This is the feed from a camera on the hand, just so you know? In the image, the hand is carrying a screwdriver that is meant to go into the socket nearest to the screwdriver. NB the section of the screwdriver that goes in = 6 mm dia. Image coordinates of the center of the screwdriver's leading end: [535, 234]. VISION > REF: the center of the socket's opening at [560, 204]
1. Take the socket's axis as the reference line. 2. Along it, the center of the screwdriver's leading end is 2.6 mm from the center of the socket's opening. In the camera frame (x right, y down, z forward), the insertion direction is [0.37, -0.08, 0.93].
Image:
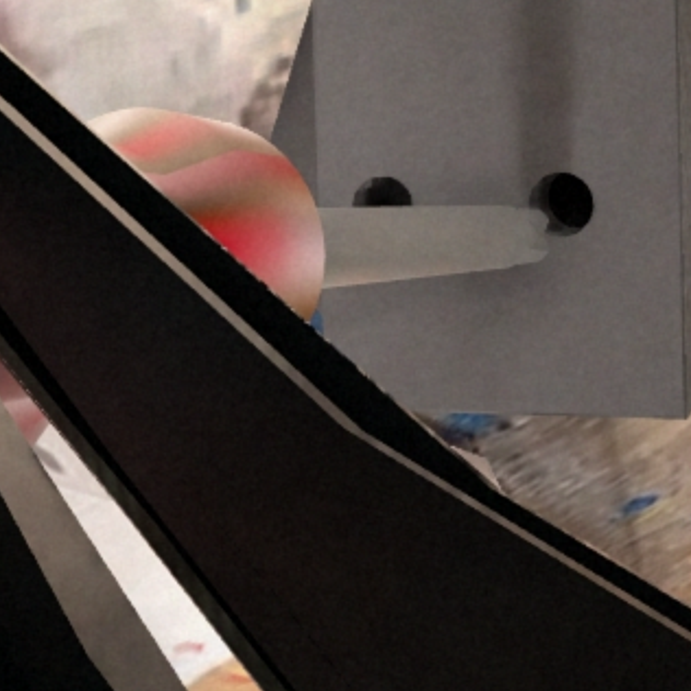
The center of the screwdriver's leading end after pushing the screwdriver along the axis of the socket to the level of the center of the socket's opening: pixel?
[540, 232]
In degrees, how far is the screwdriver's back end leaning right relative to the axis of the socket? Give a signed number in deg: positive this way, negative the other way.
-6.0
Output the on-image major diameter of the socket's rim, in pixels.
66
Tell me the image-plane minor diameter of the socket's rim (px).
64
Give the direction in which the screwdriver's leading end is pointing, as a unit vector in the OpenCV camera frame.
[0.46, -0.01, 0.89]
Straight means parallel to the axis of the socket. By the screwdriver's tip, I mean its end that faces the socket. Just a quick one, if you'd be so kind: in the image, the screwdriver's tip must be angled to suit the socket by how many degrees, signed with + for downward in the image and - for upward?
-3.8°
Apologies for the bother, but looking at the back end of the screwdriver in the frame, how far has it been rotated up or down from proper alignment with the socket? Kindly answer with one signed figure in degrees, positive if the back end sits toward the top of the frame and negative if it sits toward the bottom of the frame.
+3.8°
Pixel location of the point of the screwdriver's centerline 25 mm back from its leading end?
[452, 239]
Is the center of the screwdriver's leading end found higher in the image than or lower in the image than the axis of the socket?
Lower
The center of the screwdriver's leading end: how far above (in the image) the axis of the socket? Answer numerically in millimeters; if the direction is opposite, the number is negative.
-2.9
